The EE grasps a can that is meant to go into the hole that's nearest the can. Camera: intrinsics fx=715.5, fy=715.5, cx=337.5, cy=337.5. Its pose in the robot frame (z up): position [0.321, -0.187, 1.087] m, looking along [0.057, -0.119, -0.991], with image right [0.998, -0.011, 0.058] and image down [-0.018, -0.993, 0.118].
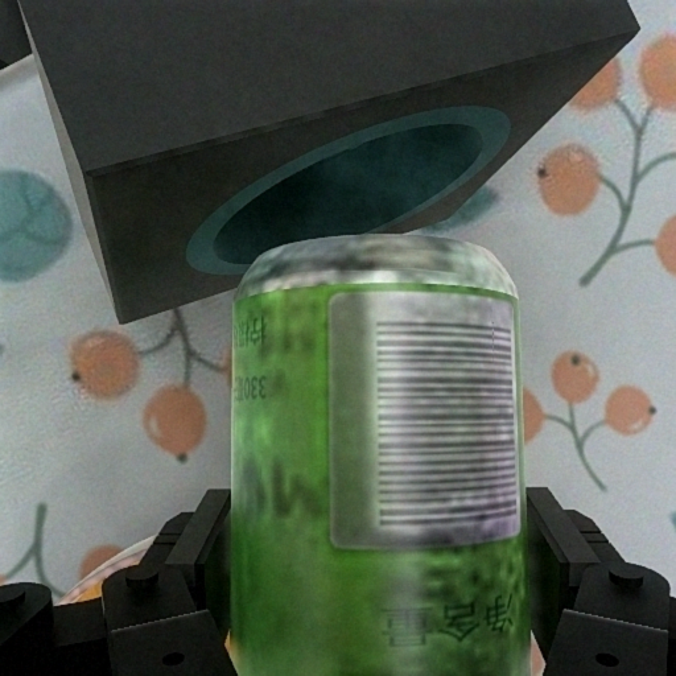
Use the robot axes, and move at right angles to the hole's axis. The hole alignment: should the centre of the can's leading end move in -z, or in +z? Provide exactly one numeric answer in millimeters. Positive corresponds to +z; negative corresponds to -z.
2.4
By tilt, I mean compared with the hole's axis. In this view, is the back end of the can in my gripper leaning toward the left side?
Yes
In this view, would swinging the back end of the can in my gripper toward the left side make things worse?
Yes
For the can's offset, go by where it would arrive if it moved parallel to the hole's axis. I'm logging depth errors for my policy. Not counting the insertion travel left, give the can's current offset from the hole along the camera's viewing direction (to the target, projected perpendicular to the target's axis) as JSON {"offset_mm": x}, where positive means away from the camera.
{"offset_mm": 2.5}
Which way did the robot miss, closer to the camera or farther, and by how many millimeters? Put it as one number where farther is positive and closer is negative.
+2.5 mm
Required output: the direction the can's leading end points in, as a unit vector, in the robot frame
[0.02, 0.97, -0.22]
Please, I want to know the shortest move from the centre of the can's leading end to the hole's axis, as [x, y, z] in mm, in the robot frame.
[-0.4, 0.5, 2.4]
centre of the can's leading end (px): (373, 263)
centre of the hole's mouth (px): (349, 202)
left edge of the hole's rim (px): (219, 258)
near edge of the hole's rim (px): (330, 156)
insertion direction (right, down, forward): [-0.37, -0.92, 0.12]
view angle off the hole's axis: 74 deg
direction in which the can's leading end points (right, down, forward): [-0.01, -0.99, 0.11]
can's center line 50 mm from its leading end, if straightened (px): (469, 493)
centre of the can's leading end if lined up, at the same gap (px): (373, 260)
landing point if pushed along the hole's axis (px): (350, 206)
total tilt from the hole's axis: 21 deg
